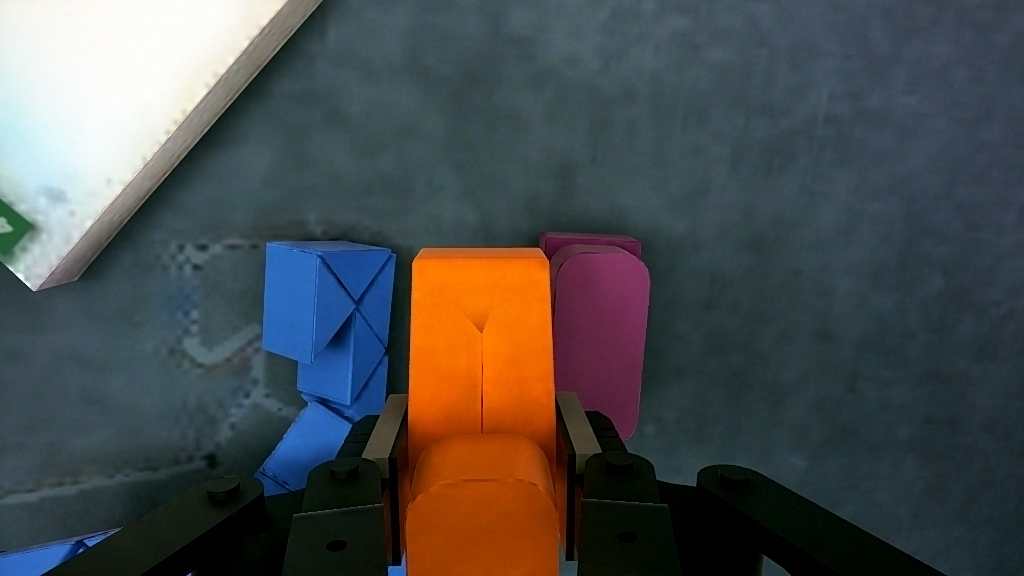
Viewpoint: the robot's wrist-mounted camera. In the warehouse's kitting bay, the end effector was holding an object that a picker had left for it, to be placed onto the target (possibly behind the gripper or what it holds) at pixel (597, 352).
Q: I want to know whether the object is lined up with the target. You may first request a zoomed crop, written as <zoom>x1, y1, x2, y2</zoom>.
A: <zoom>260, 86, 750, 576</zoom>
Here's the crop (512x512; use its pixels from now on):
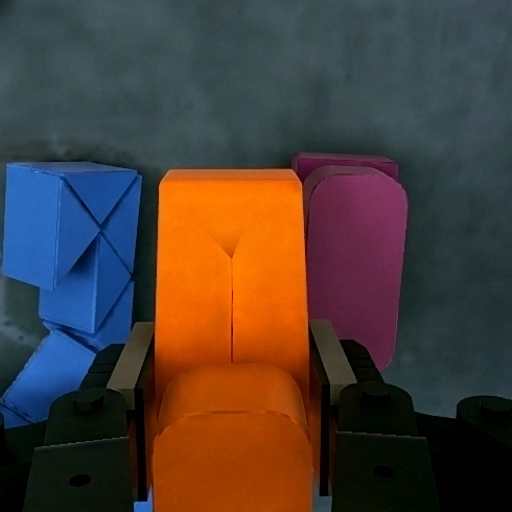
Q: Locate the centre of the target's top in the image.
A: (353, 278)
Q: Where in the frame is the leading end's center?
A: (232, 294)
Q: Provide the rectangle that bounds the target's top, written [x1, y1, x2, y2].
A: [296, 171, 412, 379]
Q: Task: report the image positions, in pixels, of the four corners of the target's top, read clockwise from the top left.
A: (309, 171), (412, 176), (393, 379), (296, 376)
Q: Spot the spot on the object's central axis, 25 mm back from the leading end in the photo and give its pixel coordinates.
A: (232, 330)
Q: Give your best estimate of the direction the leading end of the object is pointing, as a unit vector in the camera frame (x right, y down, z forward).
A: [-0.04, -0.19, 0.98]
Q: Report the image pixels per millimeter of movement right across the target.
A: 3.5
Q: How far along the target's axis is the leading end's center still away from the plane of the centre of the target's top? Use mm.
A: 20.3 mm
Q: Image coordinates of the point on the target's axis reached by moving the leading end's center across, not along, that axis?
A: (367, 301)
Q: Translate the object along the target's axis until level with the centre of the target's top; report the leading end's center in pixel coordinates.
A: (232, 271)
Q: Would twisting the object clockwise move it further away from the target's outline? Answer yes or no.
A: No
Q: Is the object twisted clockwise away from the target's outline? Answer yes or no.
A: No
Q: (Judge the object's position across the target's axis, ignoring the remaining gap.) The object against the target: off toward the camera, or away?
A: toward the camera
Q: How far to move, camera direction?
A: 13.6 mm away from the camera.
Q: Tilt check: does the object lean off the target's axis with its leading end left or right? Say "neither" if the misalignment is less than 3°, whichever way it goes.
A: neither
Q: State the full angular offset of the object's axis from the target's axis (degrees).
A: 1°
